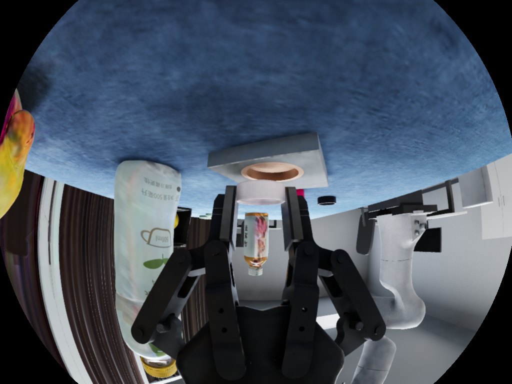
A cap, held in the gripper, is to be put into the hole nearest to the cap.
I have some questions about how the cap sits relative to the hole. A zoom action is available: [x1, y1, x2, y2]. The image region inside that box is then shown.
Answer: [190, 120, 310, 240]
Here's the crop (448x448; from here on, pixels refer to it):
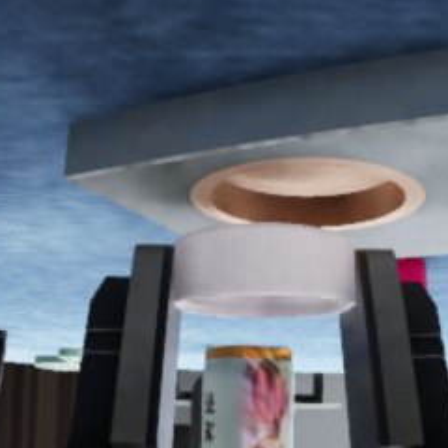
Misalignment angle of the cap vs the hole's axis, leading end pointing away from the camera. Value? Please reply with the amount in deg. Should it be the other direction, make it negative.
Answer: -1
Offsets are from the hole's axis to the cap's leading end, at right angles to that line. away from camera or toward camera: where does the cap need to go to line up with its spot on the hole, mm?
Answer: away from camera, 3 mm
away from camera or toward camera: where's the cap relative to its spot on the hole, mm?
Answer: toward camera, 3 mm
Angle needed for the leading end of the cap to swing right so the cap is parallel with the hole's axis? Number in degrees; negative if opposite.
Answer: 1
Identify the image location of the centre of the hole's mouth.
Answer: (307, 200)
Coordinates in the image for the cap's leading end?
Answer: (263, 243)
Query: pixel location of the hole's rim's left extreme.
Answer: (210, 200)
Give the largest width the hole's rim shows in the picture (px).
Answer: 196 px
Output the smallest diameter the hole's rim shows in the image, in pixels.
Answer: 61 px
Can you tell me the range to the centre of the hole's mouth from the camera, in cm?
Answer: 12.5 cm
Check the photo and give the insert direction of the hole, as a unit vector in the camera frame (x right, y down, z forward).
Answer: [0.02, -0.98, 0.21]
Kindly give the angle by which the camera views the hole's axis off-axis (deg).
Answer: 72°
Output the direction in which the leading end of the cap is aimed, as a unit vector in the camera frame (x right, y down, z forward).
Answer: [0.01, -0.98, 0.19]
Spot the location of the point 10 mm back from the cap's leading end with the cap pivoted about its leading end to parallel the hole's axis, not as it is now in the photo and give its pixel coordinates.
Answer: (263, 299)
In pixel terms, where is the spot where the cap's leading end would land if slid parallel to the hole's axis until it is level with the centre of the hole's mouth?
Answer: (264, 194)
